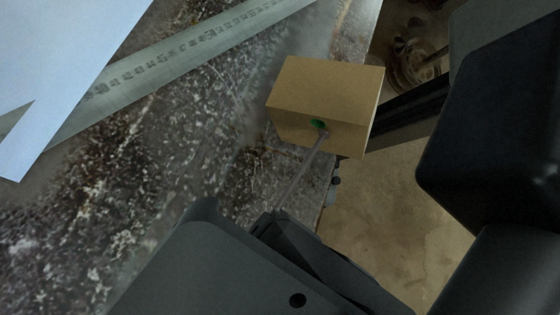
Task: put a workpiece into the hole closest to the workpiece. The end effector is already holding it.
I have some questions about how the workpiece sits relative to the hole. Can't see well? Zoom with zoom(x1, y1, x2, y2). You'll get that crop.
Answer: zoom(270, 80, 370, 180)
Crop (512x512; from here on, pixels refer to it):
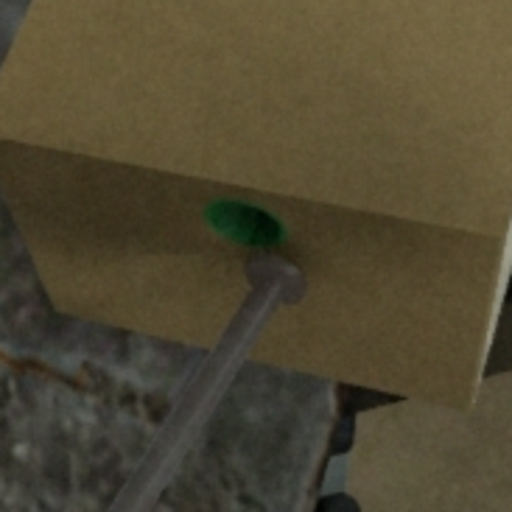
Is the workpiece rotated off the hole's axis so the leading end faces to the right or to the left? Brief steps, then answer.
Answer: Leading end at [281, 269]
30 mm back along its center line: [175, 437]
If it were straight, that would be at [216, 458]
The difference has a component of 46.0 px to the left
At about 7.47 px/mm, that's 46.0 / 7.47 = 6.2 mm
Its back end leans asin(6.2 / 30) = 12° that way, so its leading end points to the right
Answer: Right
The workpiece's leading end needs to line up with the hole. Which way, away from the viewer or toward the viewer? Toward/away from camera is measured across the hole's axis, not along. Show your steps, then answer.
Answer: Leading end at [281, 269], hole at [245, 223]
Gap along the axis ≈ 2.6 mm
Pushed straight in, it lands at [287, 254]
Its miss has a component of 15.8 px away from the viewer
Scale that way ≈ 3.41 px/mm
Offset = 15.8 / 3.41 = 4.6 mm
Answer: Toward
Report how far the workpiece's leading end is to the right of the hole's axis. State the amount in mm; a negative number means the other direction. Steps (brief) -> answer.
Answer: Leading end at [281, 269], hole at [245, 223]
Gap along the axis ≈ 2.6 mm
Pushed straight in, it lands at [287, 254]
Its miss has a component of 49.8 px to the right
Scale that way ≈ 7.12 px/mm
Offset = 49.8 / 7.12 = 7.0 mm
Answer: 7.0
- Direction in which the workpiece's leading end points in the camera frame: [0.53, -0.79, 0.31]
